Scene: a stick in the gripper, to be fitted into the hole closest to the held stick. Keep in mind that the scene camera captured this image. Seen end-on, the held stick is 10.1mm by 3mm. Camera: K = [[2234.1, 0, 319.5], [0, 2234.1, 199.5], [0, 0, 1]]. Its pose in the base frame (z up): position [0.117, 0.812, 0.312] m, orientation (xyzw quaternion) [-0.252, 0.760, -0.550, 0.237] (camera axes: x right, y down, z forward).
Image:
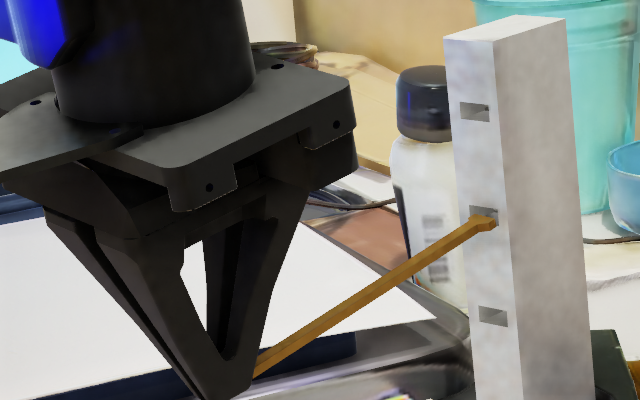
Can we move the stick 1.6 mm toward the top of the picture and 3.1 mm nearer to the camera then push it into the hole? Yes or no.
No. That move goes the wrong way. Swing the stick's rear end 10° toward the top of the picture and 10° nearer to the camera, pivoting on its leading end. Shift the stick 1.6 mm toward the top of the picture and 3.1 mm further from the camera. Then slide it straight in.
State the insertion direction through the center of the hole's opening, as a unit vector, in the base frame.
[-0.09, -1.00, 0.00]
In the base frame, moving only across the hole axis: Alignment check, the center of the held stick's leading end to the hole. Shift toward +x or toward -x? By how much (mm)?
3.5 mm +x
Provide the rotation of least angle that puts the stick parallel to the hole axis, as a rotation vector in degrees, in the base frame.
[13, -1, 5]
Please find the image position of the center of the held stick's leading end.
(485, 219)
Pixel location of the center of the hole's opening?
(483, 215)
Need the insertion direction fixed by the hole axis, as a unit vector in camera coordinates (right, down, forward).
[0.71, -0.25, 0.65]
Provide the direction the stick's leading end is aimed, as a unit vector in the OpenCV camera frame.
[0.74, -0.45, 0.51]
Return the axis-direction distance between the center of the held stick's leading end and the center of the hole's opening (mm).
3.1
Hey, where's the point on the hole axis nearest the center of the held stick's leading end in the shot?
(477, 217)
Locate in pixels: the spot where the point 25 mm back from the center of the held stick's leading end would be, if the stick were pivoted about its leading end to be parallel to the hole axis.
(434, 240)
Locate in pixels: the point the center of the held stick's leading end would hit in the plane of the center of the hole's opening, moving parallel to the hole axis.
(491, 217)
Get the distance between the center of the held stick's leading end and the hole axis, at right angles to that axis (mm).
3.5
